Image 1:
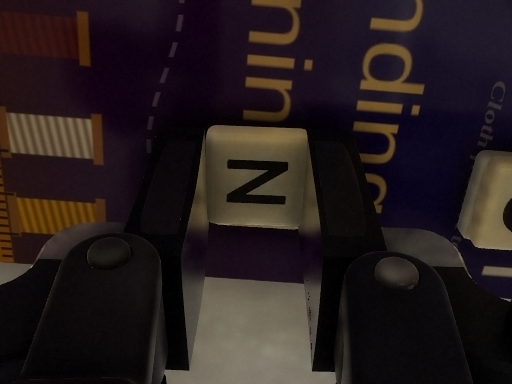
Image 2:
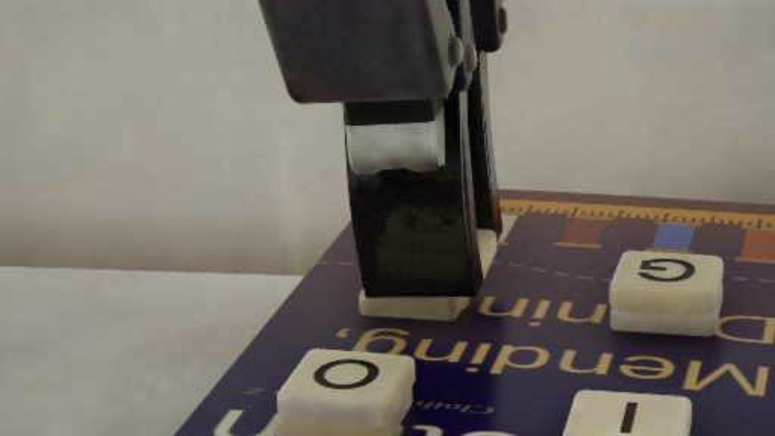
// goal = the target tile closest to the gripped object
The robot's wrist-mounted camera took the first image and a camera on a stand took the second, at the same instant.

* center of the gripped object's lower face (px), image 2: (441, 265)
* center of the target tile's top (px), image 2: (417, 278)
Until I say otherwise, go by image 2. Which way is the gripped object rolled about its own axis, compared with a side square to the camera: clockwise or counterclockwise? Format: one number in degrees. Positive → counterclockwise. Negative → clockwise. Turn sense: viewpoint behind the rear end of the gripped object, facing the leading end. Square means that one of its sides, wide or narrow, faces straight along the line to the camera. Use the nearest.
-12
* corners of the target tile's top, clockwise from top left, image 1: (213, 140), (313, 147), (302, 232), (209, 226)
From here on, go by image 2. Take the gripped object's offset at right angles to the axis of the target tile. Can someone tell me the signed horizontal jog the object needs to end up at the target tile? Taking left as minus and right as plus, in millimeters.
-5 mm
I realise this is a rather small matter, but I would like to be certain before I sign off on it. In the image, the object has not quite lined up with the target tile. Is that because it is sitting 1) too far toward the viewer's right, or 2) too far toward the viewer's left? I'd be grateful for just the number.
1
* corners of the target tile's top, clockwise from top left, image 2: (381, 257), (476, 263), (454, 300), (355, 294)
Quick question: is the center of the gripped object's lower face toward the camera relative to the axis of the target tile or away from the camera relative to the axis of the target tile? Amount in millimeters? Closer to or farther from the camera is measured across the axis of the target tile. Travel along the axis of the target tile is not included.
0 mm
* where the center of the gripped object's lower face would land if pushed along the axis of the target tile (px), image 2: (441, 278)
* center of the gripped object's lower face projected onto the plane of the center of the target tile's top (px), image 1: (256, 166)
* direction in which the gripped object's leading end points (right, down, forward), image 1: [0.01, -0.47, 0.88]
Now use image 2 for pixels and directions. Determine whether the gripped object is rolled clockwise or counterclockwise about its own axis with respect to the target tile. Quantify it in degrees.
counterclockwise, 2°
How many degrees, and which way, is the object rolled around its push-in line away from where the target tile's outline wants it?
2° counterclockwise.
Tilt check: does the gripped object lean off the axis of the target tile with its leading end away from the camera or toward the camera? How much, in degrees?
0°
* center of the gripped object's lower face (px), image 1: (256, 172)
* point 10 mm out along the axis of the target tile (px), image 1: (259, 212)
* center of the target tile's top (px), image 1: (259, 188)
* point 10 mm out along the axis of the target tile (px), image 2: (415, 230)
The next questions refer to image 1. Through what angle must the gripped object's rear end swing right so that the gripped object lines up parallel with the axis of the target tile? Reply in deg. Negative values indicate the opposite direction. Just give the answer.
0
